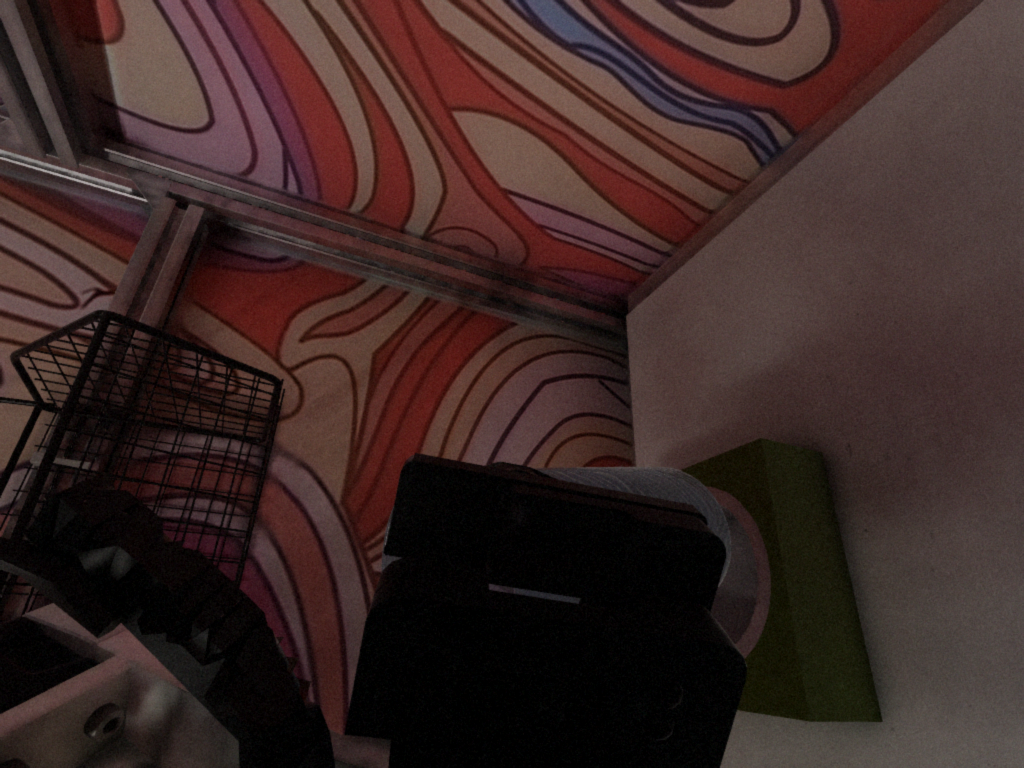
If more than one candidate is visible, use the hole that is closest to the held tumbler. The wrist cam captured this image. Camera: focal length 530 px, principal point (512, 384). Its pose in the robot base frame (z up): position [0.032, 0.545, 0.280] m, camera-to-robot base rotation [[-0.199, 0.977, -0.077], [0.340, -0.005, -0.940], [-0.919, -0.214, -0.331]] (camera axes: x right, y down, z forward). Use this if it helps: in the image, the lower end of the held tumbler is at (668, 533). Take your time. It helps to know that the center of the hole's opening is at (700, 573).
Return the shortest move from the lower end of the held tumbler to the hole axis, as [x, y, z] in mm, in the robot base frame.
[16.7, 5.3, 0.0]

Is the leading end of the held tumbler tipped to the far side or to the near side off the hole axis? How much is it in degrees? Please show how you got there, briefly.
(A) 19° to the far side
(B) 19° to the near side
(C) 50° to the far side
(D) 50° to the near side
Leading end at (668, 533)
10 mm back along its center line: (657, 536)
If it were straight, that would be at (652, 530)
The difference has a component of 4.1 px to the near side
At about 1.24 px/mm, that's 4.1 / 1.24 = 3.3 mm
Its back end leans asin(3.3 / 10) = 19° that way, so its leading end points to the far side
So: A

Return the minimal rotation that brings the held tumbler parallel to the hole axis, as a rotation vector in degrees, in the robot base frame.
[22, -9, 0]

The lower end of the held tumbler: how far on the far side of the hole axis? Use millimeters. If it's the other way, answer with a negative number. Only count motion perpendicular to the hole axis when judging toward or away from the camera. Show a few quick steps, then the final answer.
Leading end at (668, 533), hole at (700, 573)
Gap along the axis ≈ 19.7 mm
Pushed straight in, it lands at (699, 537)
Its miss has a component of 2.5 px to the far side
Scale that way ≈ 1.35 px/mm
Offset = 2.5 / 1.35 = 1.9 mm
So: +1.9

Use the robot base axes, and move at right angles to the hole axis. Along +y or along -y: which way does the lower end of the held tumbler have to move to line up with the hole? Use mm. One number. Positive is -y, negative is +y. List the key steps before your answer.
Move toward the bottom of the picture ≈ 17.4 mm, along [0.98, 0.20, 0.00]
Move to the far side ≈ -1.9 mm, along [0.20, -0.98, 0.00]
y: 17.4 × 0.2 + -1.9 × -0.98 = 5.3 mm
So: -5.3

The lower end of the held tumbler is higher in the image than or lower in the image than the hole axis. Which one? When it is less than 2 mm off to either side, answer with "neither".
higher

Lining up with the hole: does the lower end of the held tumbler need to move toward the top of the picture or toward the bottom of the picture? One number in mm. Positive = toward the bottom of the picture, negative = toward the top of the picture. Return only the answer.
+17.4

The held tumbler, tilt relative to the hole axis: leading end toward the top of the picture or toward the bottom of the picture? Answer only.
up

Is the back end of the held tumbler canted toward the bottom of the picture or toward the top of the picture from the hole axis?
down
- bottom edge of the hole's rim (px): (698, 652)
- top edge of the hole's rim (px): (702, 499)
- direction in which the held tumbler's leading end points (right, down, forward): [0.74, 0.04, 0.67]
